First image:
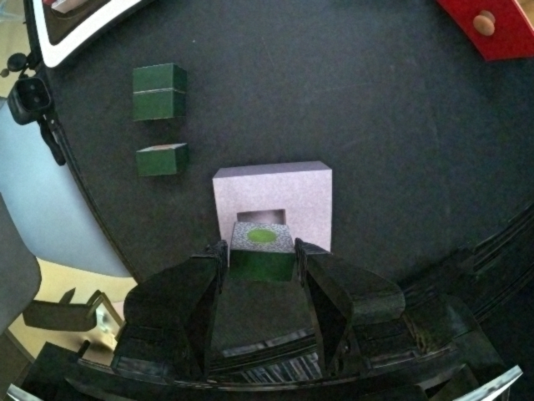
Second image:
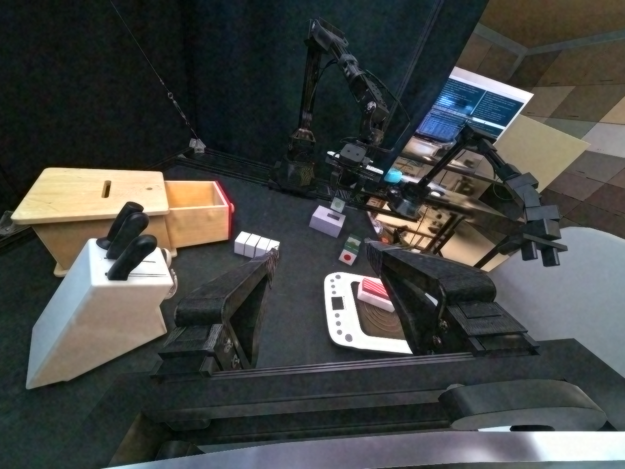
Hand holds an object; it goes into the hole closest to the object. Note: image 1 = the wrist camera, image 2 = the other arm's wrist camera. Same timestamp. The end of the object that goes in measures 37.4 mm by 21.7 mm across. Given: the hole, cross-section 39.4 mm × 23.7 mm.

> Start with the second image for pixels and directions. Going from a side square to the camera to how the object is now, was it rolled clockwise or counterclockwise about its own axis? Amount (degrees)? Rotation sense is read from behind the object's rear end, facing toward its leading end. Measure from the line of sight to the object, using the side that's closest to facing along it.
Hard to tell from this view: probably between 39° clockwise and 1° clockwise. A closer look or another angle would help.
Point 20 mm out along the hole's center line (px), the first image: (262, 234)
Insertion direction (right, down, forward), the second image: [-0.27, 0.78, 0.57]
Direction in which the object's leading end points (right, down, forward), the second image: [-0.28, 0.79, 0.55]
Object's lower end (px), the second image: (336, 209)
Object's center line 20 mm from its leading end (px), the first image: (260, 250)
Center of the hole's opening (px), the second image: (333, 216)
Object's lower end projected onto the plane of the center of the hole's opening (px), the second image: (333, 217)
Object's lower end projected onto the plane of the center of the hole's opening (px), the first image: (259, 220)
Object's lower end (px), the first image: (260, 236)
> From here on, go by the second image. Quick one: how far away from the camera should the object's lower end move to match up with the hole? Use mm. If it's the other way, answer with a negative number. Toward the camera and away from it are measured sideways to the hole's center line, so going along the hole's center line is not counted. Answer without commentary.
4
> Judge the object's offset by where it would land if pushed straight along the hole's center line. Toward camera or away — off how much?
4 mm toward the camera.
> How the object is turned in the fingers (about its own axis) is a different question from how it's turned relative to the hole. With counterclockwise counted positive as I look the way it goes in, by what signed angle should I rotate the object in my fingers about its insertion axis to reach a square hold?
4°
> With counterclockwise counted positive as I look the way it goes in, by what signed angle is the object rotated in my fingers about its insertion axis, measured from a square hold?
-4°
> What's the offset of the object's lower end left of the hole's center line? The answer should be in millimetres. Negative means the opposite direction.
-1
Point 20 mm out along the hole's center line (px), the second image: (335, 211)
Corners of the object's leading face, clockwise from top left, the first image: (234, 220), (288, 224), (284, 250), (233, 247)
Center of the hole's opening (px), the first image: (262, 224)
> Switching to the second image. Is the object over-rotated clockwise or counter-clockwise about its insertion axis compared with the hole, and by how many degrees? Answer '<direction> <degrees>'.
clockwise 9
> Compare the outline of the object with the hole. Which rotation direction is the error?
Clockwise
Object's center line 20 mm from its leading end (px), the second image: (339, 203)
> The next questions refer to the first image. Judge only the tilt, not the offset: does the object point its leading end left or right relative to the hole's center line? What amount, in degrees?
0°
